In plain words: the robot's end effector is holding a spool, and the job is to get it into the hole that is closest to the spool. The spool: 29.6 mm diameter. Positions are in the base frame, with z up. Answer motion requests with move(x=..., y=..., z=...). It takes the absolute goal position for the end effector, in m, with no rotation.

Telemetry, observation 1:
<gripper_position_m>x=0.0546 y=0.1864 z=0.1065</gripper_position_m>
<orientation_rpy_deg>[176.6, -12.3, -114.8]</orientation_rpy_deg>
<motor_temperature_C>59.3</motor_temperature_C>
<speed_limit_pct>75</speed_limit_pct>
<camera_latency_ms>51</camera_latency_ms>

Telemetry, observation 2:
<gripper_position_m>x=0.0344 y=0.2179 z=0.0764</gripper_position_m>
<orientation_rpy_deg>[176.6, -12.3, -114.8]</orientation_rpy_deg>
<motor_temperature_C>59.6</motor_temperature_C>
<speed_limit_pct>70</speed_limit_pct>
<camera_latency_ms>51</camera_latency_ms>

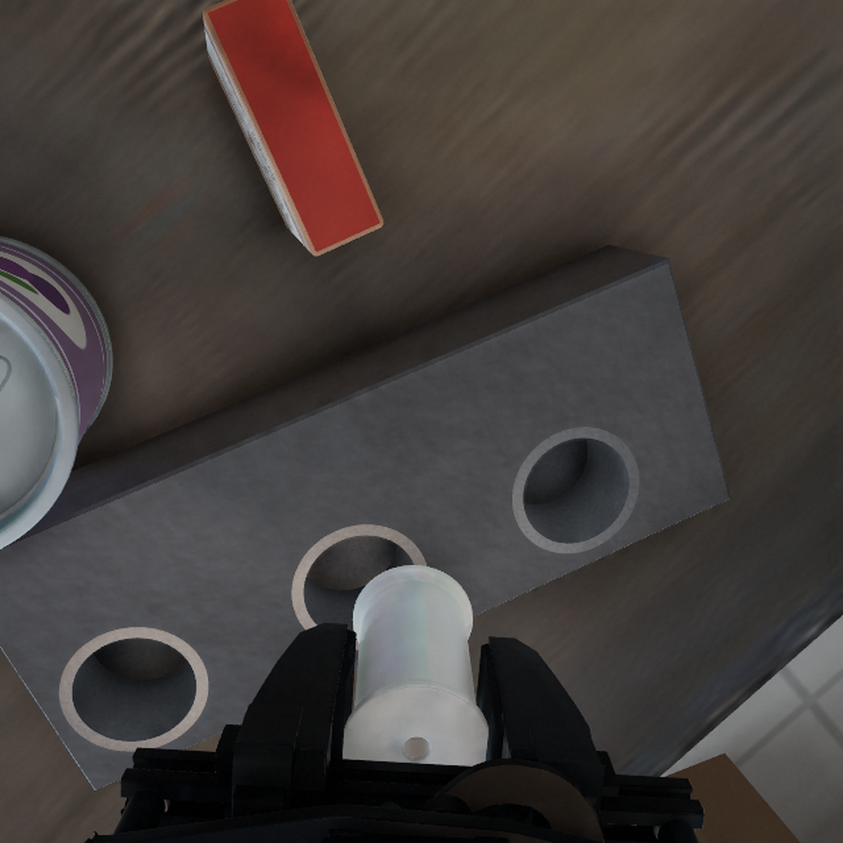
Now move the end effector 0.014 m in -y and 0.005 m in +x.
move(x=0.0394, y=0.2039, z=0.0764)
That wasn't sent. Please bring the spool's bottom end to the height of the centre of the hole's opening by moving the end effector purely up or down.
move(x=0.0344, y=0.2179, z=0.0577)
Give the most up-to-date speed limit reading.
70%
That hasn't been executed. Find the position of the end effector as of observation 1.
x=0.0546 y=0.1864 z=0.1065
